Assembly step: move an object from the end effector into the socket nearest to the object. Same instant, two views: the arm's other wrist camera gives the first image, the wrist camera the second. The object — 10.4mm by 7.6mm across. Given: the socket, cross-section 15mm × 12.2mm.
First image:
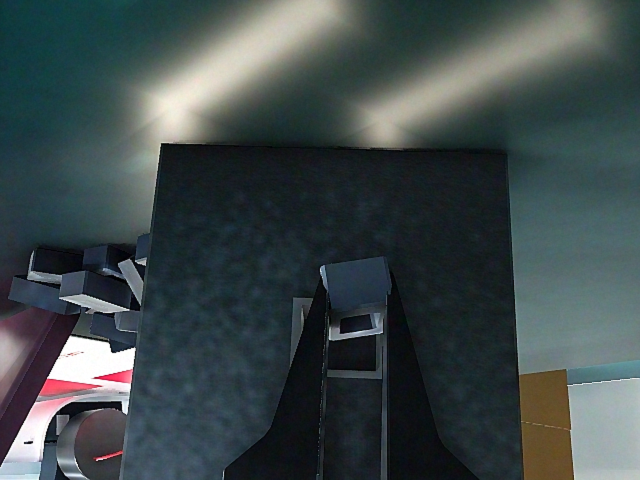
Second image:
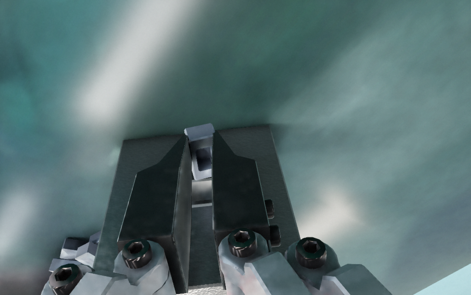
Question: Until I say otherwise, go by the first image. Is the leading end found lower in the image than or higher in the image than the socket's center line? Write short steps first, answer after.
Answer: Leading end at (353, 316), socket at (340, 337)
Gap along the axis ≈ 9.3 mm
Pushed straight in, it lands at (351, 328)
Its miss has a component of 8.9 px toward the top of the picture
Scale that way ≈ 5.19 px/mm
Offset = 8.9 / 5.19 = 1.7 mm
=> higher
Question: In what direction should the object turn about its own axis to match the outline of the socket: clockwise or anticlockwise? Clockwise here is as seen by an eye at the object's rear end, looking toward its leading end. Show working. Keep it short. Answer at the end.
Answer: Across its leading end, its midline runs from (324, 321) to (381, 312)
Matched to the socket, that would run from (323, 315) to (382, 318)
So it's rolled about 11° anticlockwise
=> clockwise
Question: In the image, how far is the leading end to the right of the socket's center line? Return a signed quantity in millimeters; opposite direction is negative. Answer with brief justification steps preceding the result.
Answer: Leading end at (353, 316), socket at (340, 337)
Gap along the axis ≈ 9.3 mm
Pushed straight in, it lands at (351, 328)
Its miss has a component of 11.5 px to the right
Scale that way ≈ 5.28 px/mm
Offset = 11.5 / 5.28 = 2.2 mm
=> 2.2
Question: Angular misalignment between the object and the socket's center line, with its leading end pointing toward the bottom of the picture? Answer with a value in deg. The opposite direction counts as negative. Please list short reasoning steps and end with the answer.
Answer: Leading end at (353, 316)
10 mm back along its center line: (355, 301)
If it were straight, that would be at (355, 302)
The difference has a component of 1.2 px toward the top of the picture
At about 5.87 px/mm, that's 1.2 / 5.87 = 0.2 mm
Its rear end leans asin(0.2 / 10) = 1° that way, so its leading end points toward the bottom of the picture
=> 1
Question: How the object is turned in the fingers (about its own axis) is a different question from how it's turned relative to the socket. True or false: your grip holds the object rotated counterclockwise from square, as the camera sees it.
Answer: True
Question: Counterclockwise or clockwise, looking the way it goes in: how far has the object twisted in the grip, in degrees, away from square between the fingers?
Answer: counterclockwise, 11 degrees
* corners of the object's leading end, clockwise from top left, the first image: (320, 300), (378, 292), (385, 333), (327, 342)
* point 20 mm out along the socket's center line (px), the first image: (342, 311)
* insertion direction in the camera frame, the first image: [0.01, 0.34, 0.94]
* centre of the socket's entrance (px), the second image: (203, 192)
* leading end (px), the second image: (206, 171)
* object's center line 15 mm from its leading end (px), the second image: (201, 141)
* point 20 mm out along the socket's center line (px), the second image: (197, 155)
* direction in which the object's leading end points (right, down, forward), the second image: [0.06, 0.77, 0.63]
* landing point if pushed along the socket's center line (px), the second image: (208, 188)
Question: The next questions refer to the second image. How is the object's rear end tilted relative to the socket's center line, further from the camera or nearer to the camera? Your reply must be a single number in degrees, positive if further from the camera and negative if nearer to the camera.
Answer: 1
